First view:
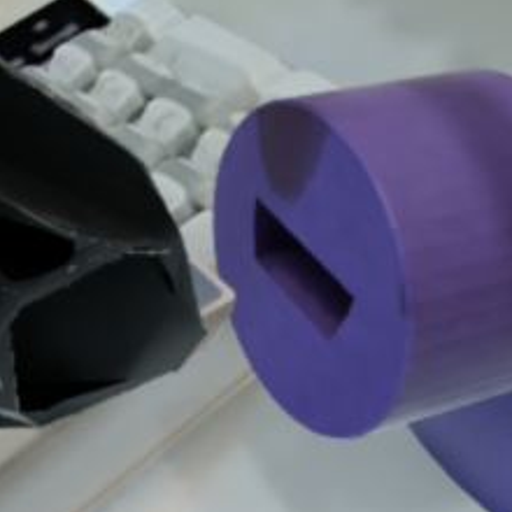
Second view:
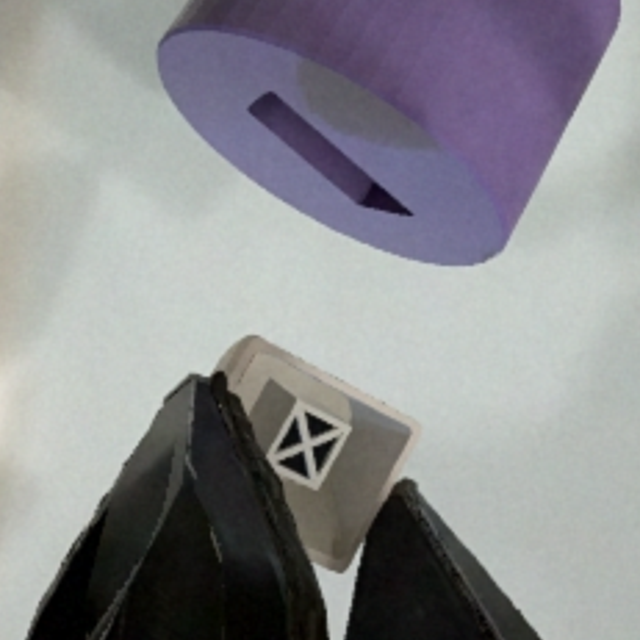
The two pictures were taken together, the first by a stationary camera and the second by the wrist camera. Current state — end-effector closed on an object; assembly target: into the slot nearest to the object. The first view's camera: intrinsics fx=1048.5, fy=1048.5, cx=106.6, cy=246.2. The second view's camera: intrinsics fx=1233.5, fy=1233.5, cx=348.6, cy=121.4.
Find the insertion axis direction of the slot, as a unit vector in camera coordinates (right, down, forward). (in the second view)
[0.48, -0.79, 0.38]

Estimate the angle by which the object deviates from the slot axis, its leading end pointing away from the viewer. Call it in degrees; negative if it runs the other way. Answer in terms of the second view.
-14

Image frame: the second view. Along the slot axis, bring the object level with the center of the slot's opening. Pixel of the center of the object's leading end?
(424, 191)

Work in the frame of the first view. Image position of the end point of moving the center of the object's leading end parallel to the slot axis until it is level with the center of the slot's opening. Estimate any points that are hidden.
(343, 230)

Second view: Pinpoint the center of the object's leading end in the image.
(325, 370)

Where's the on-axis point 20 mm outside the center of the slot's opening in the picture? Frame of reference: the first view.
(166, 302)

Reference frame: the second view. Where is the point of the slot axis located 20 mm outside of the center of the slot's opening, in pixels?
(238, 300)

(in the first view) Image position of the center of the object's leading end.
(179, 266)

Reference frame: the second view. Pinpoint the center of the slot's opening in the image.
(324, 157)

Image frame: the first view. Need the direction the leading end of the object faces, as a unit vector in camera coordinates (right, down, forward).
[0.84, -0.42, 0.33]

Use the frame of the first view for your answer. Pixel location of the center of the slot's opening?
(296, 271)

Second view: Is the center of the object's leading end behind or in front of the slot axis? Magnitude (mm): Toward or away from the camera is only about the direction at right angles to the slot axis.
6.8 mm in front

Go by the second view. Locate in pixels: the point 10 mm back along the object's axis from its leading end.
(279, 455)

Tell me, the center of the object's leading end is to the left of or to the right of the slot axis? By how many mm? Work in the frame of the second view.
12.0 mm right

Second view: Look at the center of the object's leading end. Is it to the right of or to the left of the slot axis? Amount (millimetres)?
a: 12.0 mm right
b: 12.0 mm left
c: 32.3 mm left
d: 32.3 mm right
a

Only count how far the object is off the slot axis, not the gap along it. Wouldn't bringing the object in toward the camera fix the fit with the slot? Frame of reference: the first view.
No

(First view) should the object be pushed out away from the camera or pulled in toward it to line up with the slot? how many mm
pushed out away from the camera, 13.3 mm
